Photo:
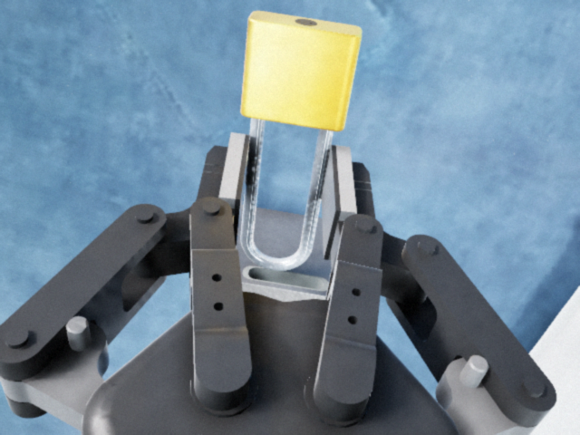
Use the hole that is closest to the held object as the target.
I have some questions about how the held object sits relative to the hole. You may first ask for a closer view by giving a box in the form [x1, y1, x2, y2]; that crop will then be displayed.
[120, 20, 450, 350]
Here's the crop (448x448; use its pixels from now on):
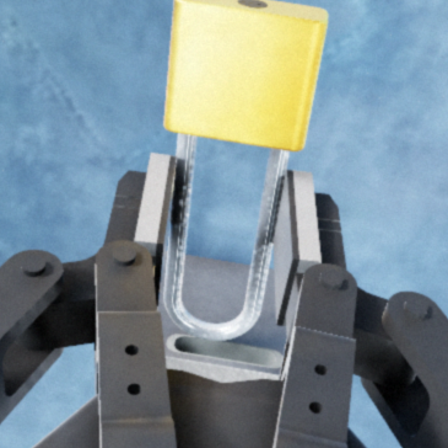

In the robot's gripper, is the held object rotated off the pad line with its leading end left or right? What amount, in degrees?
Right, 0.6°

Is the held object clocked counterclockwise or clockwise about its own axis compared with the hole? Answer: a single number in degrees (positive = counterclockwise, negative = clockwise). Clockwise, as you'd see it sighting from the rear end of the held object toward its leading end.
-1.0

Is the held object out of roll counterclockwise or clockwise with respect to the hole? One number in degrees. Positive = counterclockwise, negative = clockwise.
-1.0

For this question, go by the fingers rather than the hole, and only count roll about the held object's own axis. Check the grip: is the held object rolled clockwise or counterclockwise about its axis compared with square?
Clockwise

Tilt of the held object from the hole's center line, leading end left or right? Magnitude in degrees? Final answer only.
Right, 0.8°

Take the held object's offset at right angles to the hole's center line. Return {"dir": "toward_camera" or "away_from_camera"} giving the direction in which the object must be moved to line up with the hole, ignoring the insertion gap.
{"dir": "toward_camera"}

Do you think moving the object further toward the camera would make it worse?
No

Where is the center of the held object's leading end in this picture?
[207, 338]

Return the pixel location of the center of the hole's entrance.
[225, 350]

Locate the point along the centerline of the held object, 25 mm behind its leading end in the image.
[216, 269]

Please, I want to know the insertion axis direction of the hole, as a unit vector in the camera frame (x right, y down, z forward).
[-0.13, 0.82, 0.56]

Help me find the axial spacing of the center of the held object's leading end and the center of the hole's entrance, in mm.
2.1 mm

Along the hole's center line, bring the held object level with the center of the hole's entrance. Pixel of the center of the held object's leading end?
[206, 343]
